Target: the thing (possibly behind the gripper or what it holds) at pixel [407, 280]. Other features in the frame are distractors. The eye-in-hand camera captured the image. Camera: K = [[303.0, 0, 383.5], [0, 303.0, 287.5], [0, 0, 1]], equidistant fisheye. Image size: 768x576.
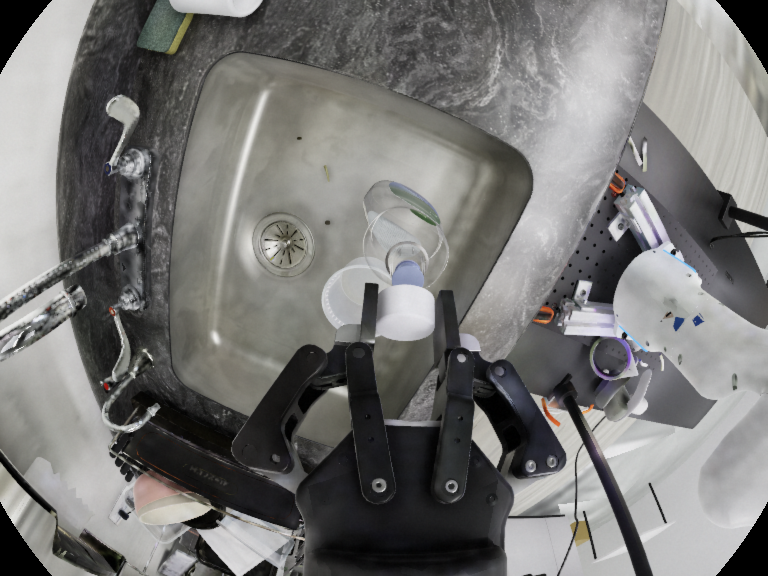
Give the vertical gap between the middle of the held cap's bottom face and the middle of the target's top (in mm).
27.3 mm
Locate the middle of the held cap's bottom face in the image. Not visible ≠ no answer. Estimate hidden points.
[405, 300]
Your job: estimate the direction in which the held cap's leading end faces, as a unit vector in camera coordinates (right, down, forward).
[0.05, -0.83, 0.55]
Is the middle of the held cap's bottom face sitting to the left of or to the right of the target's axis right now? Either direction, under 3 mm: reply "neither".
neither
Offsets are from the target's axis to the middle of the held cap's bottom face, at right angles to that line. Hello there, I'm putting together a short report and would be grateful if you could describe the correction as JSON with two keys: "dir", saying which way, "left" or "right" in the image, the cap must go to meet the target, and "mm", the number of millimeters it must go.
{"dir": "right", "mm": 2.0}
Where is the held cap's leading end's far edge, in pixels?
[406, 314]
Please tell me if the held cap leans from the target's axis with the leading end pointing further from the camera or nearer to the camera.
nearer
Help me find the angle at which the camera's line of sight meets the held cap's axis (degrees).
59°
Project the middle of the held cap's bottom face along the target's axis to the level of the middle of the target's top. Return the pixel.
[404, 280]
